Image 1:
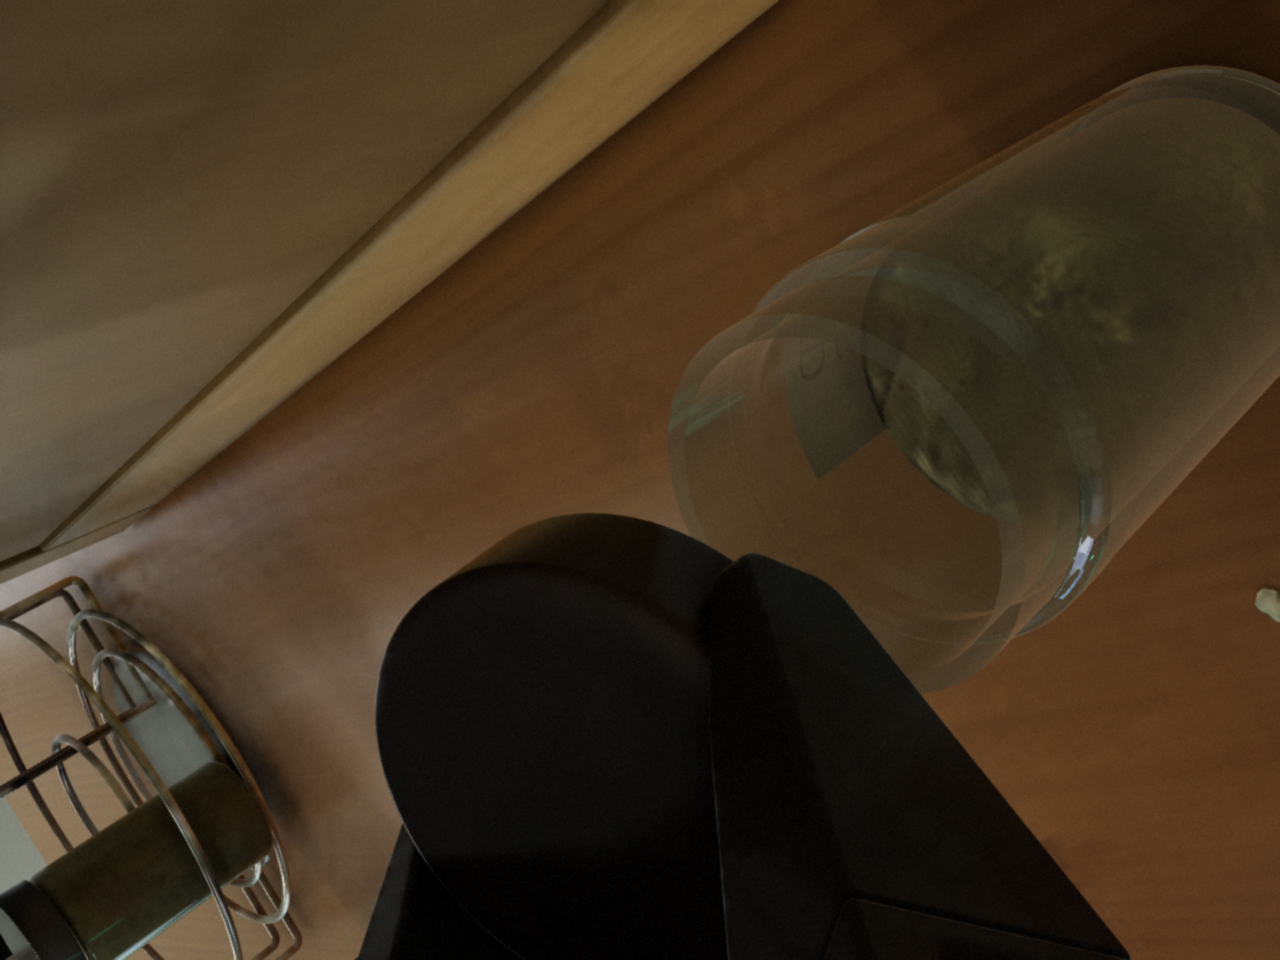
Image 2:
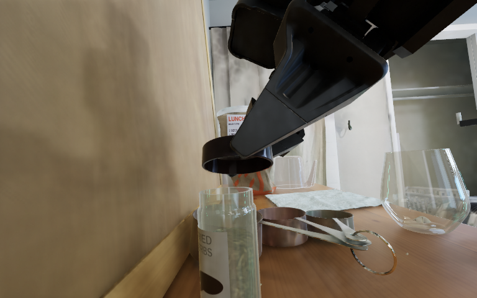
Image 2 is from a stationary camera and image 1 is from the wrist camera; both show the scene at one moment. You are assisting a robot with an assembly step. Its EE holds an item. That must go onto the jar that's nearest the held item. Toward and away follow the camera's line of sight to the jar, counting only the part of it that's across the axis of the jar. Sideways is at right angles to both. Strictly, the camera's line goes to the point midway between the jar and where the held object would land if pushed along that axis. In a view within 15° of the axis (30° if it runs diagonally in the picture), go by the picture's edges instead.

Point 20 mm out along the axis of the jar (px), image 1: [688, 623]
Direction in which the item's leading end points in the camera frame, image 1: [0.46, -0.35, 0.82]
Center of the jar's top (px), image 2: [226, 190]
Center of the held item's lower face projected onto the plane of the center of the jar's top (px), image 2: [239, 193]
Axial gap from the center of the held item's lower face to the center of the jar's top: 16.8 mm
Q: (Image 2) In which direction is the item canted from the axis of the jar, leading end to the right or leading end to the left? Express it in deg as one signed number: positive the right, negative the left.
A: -1
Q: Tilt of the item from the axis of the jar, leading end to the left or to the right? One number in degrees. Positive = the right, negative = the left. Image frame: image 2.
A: -1
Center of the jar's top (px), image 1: [829, 512]
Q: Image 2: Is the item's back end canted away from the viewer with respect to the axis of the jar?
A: Yes
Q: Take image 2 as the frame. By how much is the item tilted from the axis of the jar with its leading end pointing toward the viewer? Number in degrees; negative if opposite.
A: +16
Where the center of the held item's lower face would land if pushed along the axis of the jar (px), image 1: [746, 639]
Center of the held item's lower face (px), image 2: [237, 166]
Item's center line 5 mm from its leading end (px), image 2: [237, 158]
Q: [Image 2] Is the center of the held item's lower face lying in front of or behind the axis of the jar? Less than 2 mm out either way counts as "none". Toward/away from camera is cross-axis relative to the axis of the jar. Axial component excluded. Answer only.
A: In front
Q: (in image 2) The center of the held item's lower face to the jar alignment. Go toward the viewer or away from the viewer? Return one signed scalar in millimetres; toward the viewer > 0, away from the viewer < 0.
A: -19.6
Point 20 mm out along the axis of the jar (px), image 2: [224, 162]
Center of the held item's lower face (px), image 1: [638, 729]
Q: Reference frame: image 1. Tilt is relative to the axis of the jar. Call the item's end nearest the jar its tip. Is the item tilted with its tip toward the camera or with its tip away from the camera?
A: It's tilted 15° with its tip away from the camera.
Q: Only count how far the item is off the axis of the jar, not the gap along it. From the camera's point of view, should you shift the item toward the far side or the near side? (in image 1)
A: The near side
